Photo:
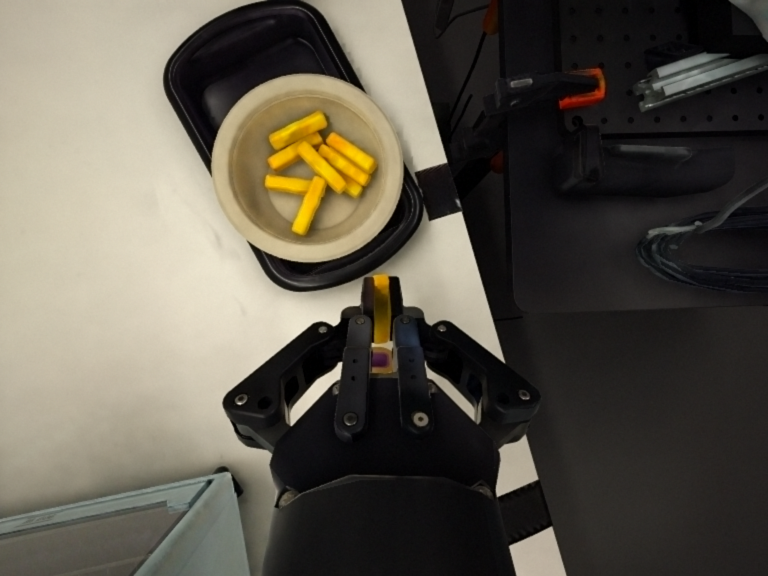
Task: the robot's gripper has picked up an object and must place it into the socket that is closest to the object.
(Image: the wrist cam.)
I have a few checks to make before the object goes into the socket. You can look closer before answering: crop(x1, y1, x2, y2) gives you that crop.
crop(320, 280, 440, 400)
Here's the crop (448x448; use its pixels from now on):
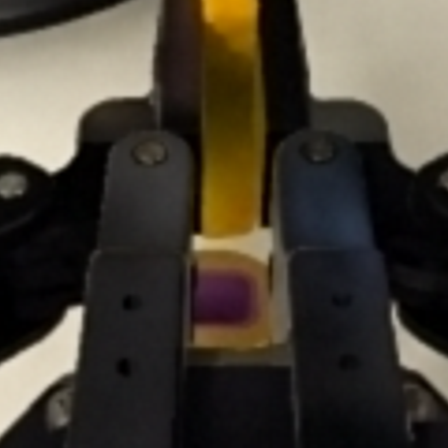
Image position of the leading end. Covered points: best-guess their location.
(223, 221)
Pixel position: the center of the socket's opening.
(216, 298)
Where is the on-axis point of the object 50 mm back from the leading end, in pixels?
(229, 10)
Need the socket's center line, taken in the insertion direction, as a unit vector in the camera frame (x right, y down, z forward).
[-0.04, 0.84, 0.55]
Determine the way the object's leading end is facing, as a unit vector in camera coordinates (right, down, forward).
[-0.03, 0.79, 0.61]
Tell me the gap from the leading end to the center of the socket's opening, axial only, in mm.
25.7 mm
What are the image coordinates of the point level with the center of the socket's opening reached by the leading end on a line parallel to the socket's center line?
(219, 317)
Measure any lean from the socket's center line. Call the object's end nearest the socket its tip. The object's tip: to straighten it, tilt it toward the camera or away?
Toward, by 4.5°.
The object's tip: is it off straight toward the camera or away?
Away, by 4.5°.
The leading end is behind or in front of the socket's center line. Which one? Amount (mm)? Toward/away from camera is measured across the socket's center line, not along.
In front, 5.1 mm
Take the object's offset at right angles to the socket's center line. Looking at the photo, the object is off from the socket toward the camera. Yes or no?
Yes
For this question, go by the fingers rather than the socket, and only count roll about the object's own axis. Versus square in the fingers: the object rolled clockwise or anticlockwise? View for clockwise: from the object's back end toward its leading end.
Anticlockwise
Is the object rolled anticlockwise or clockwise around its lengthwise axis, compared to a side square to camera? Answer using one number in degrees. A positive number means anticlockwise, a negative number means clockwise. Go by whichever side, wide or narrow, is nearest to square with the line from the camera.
+10.8
